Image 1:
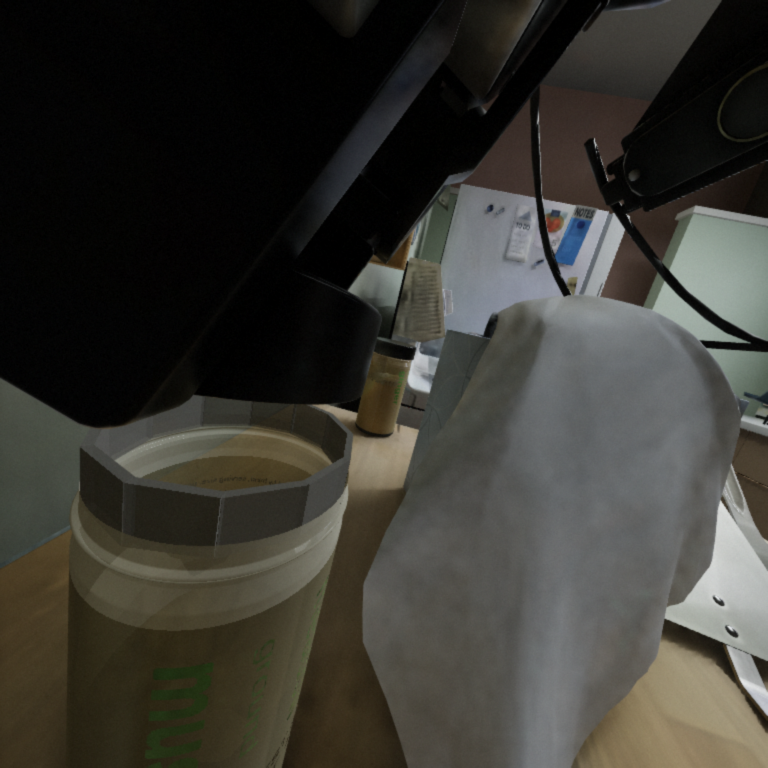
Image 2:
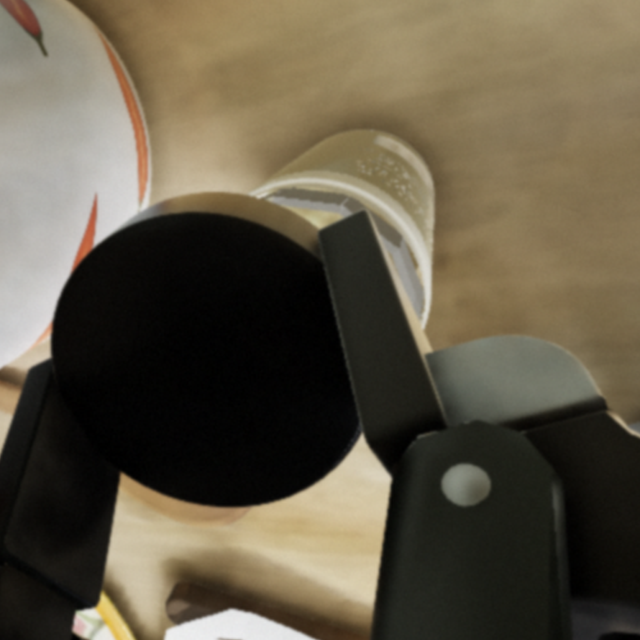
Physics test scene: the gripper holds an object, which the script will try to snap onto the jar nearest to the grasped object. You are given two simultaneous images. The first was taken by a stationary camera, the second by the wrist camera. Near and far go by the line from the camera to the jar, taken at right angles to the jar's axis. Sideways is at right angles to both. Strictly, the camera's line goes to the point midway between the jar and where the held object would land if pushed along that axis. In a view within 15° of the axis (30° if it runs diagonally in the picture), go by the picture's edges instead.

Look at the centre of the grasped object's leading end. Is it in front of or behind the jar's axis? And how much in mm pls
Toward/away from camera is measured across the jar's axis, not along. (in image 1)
in front, 6.0 mm
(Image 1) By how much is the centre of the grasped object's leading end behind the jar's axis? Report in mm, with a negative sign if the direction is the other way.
-6.0
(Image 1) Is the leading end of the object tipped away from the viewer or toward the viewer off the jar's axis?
toward
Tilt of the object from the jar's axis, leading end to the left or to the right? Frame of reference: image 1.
left
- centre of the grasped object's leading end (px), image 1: (207, 353)
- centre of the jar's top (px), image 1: (243, 425)
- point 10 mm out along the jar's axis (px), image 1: (249, 376)
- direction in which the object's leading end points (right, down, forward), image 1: [-0.27, 0.96, 0.11]
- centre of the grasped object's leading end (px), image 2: (215, 341)
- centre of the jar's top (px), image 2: (288, 317)
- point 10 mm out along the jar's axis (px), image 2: (275, 338)
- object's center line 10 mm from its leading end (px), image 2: (201, 367)
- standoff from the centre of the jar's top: 14.8 mm
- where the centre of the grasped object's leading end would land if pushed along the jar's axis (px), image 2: (241, 310)
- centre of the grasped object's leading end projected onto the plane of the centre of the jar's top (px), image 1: (199, 438)
